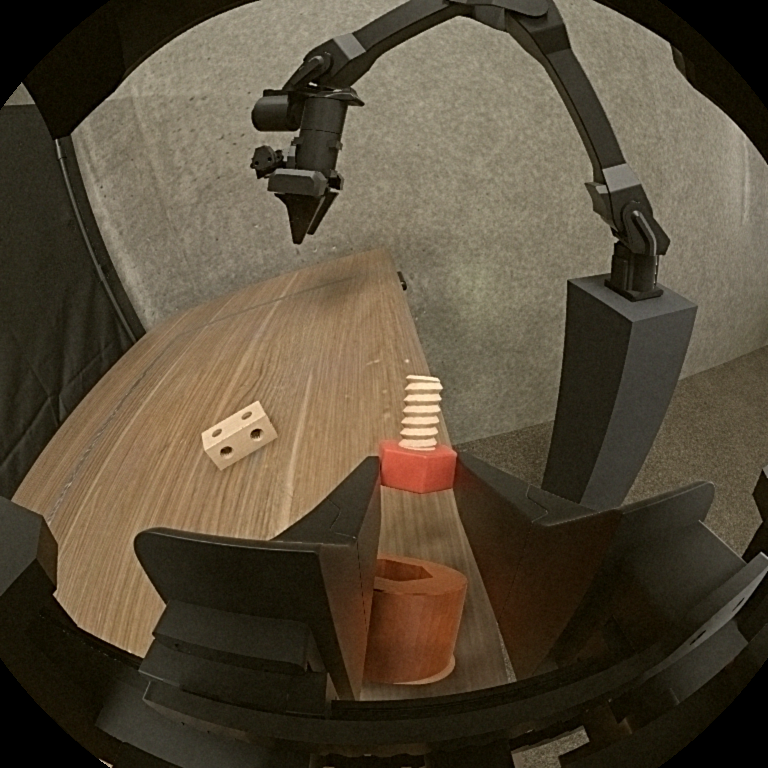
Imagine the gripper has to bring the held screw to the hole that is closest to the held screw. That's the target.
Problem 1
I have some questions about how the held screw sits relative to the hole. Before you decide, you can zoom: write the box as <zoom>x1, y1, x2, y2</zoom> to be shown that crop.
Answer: <zoom>210, 330, 580, 700</zoom>
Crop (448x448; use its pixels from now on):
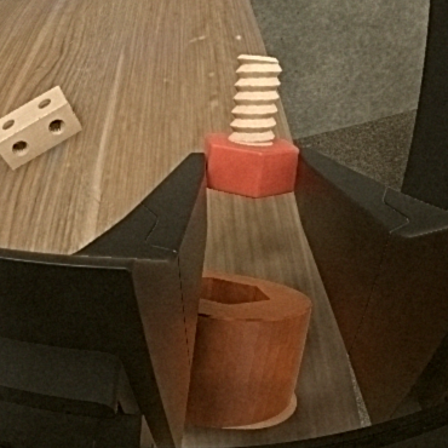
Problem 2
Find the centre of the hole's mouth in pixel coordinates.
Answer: x=218, y=289
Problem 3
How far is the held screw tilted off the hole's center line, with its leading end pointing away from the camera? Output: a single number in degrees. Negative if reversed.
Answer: 18
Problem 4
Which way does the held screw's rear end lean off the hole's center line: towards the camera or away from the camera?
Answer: Towards
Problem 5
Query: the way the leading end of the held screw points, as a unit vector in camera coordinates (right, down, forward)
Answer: [-0.10, 0.99, -0.01]
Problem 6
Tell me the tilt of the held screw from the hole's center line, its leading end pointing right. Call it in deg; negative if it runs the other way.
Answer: 1
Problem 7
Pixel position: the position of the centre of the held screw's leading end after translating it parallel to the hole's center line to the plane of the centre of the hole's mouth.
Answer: x=228, y=299
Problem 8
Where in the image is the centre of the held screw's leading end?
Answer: x=245, y=183
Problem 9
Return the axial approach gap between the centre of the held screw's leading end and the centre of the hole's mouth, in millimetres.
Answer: 33.7 mm
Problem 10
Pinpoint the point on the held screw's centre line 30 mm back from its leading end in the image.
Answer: x=258, y=76
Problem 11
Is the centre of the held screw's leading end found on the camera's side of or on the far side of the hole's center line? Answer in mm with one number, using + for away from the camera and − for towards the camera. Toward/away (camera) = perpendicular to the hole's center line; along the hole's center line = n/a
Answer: -10.9
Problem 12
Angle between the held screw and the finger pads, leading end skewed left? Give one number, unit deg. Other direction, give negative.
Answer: 8
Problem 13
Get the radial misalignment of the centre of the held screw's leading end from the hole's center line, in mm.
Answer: 11.3 mm
